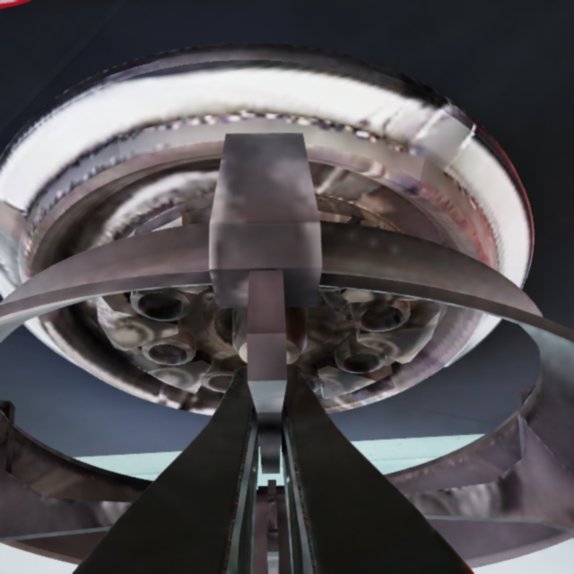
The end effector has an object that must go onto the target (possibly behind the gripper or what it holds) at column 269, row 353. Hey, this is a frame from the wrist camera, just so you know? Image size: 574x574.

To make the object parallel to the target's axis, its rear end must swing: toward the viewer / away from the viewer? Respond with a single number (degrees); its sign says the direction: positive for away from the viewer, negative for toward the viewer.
+0.8

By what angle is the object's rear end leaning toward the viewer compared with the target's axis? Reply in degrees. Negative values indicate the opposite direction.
+0.8

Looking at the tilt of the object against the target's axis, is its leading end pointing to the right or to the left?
Left

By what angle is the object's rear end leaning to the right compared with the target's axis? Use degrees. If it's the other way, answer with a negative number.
+1.5
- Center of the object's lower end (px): x=270, y=392
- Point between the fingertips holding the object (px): x=268, y=381
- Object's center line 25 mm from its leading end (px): x=271, y=453
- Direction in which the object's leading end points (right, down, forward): [-0.04, -0.78, 0.63]
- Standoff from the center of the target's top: 18.0 mm
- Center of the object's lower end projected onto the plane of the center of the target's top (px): x=270, y=354
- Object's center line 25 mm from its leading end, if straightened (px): x=269, y=454
